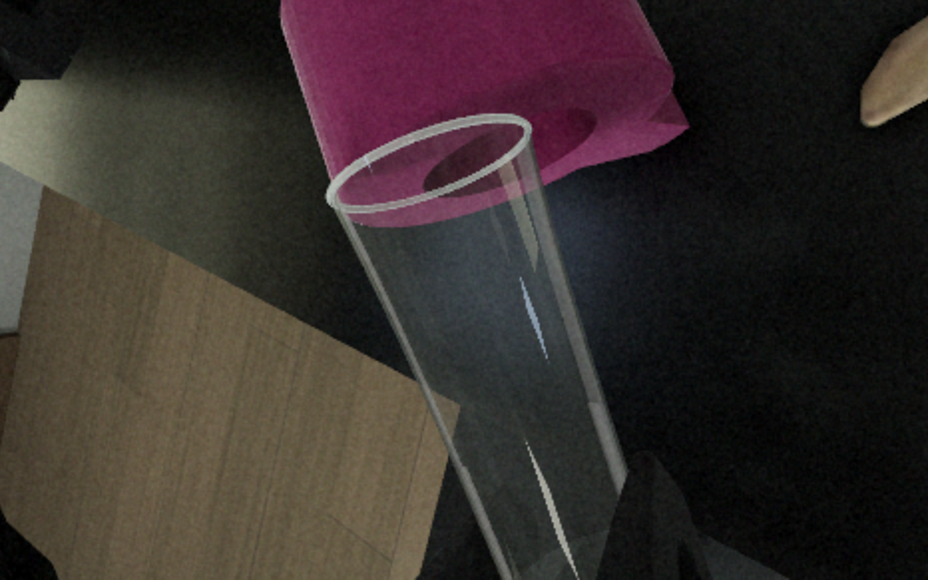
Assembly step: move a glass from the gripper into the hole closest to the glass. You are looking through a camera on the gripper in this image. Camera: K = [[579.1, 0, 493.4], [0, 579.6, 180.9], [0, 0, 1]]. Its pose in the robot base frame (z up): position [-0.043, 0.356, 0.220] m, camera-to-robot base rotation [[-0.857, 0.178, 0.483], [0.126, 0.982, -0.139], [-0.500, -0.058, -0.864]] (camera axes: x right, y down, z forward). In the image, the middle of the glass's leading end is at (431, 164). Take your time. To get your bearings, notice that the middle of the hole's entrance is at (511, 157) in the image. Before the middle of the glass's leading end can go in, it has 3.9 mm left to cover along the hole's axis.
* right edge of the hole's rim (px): (597, 123)
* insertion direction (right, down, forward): [-0.36, -0.89, 0.27]
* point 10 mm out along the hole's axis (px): (524, 189)
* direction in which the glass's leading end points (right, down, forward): [-0.36, -0.91, 0.23]
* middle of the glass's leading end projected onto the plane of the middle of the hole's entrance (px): (425, 149)
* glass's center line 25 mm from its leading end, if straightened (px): (470, 268)
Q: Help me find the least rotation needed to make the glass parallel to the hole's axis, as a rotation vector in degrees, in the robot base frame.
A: [2, 1, 2]
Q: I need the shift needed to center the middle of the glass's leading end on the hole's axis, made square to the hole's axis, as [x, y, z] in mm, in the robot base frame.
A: [-3.2, -0.9, -35.4]
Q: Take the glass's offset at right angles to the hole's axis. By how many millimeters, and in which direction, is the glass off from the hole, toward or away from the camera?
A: 30.0 mm toward the camera
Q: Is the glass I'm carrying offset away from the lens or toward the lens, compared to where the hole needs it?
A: It's offset toward the lens.
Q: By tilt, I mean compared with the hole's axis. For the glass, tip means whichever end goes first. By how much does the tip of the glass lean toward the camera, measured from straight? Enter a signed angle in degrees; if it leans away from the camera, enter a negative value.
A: 3°
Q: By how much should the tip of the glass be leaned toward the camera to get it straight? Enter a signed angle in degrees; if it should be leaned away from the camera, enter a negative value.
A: -3°
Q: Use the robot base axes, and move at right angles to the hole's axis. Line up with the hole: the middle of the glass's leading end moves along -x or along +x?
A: -x
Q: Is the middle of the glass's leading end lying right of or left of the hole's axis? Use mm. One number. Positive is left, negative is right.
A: +19.1
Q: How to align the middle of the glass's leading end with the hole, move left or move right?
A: right
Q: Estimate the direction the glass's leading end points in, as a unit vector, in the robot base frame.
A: [0.25, -0.97, 0.04]
